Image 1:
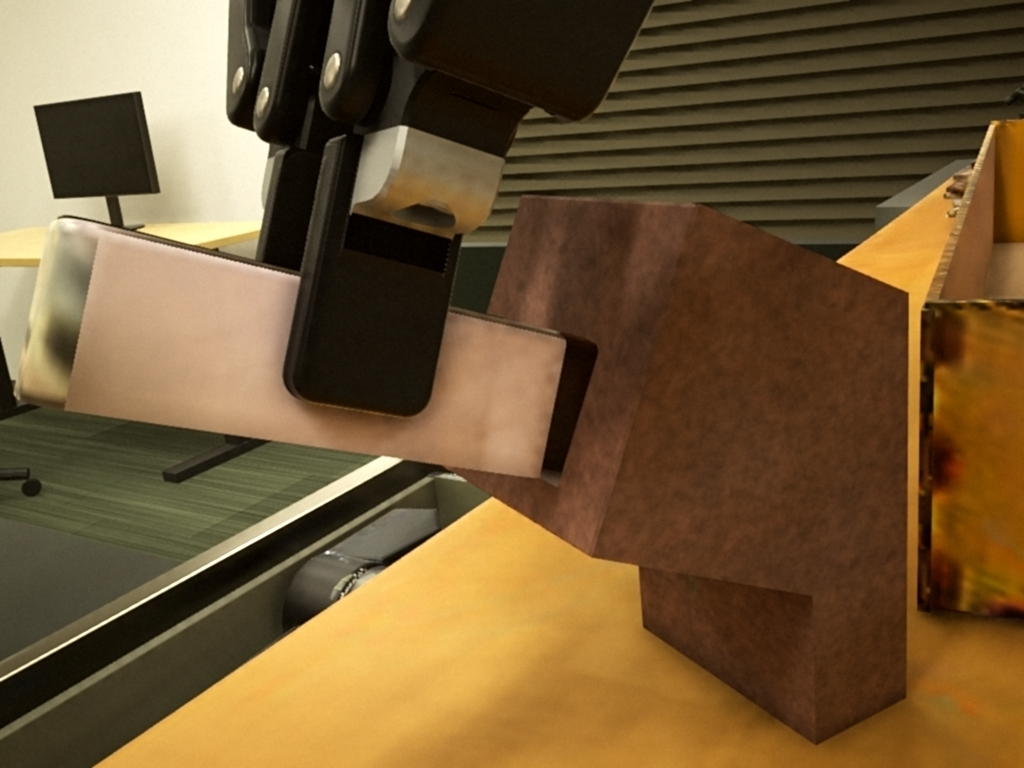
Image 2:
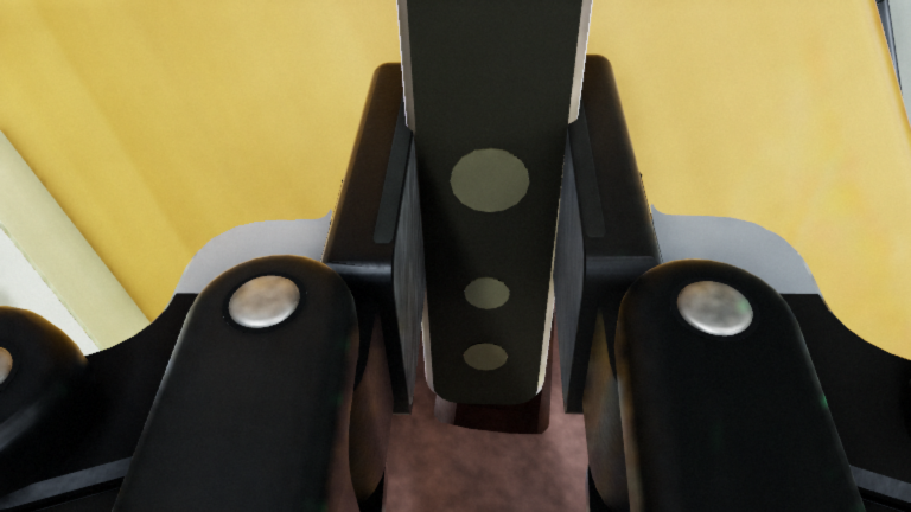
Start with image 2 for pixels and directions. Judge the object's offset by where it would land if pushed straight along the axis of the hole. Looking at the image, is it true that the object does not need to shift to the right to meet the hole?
No

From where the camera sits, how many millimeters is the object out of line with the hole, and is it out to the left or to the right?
2 mm, to the left

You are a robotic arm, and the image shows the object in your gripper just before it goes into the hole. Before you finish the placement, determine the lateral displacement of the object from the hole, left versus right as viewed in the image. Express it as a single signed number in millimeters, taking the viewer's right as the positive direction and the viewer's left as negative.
-2 mm

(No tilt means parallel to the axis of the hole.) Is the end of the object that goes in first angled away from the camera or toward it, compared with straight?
toward

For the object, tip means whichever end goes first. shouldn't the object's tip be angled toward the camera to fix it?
no

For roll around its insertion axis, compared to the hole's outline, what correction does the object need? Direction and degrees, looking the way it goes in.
Clockwise 5.2°

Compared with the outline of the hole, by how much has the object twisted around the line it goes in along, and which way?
Anticlockwise, 5.2°.

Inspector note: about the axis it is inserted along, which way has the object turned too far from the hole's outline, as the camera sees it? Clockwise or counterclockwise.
counterclockwise
